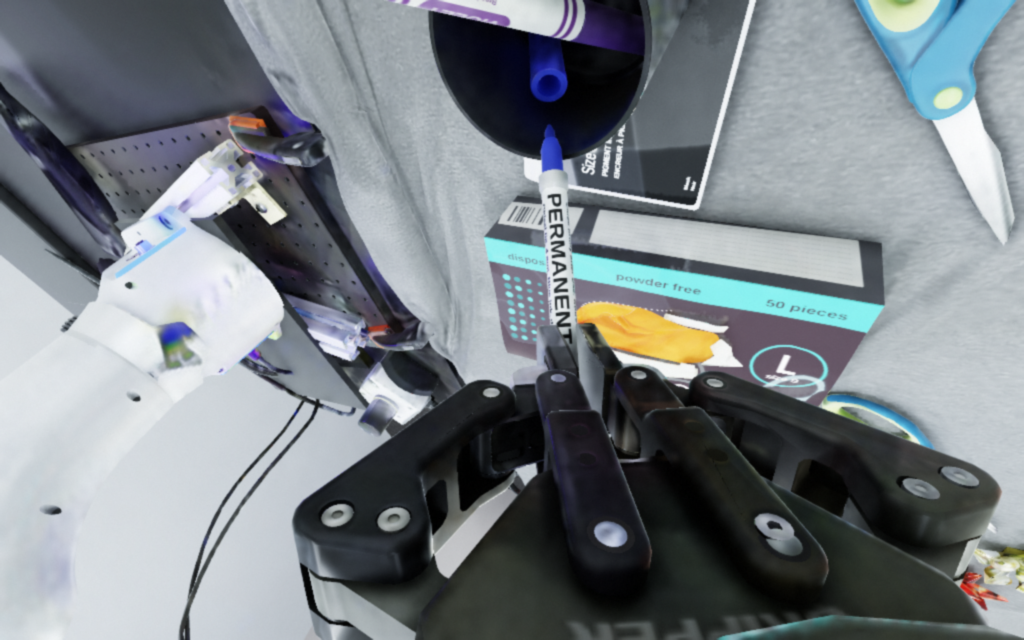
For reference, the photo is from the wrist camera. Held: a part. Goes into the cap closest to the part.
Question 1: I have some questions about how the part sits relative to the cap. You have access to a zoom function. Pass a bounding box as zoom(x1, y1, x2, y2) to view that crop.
zoom(460, 30, 650, 220)
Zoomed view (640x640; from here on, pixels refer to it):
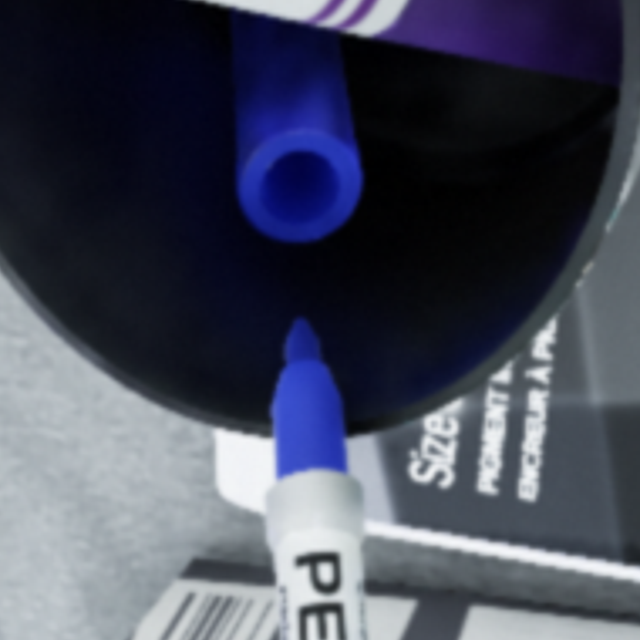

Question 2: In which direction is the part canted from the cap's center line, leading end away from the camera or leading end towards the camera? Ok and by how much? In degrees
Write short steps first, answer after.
If it were straight, the part would be seen about 37° from end-on
It's seen about 55° from end-on
Its back end leans 55 - 37 = 18° away from the camera, so its leading end points towards the camera
=> Towards, 18°

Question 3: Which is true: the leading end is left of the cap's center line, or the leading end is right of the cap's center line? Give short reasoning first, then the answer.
Leading end at (300, 321), cap at (299, 188)
Gap along the axis ≈ 26.2 mm
Pushed straight in, it lands at (287, 190)
Its miss has a component of 12.2 px left
Scale that way ≈ 7.86 px/mm
Offset = 12.2 / 7.86 = 1.6 mm
=> Left
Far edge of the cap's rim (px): (303, 222)
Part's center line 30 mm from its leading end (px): (317, 550)
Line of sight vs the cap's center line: 33°
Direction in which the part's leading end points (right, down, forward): [-0.05, -0.97, 0.22]
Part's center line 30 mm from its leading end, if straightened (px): (317, 496)
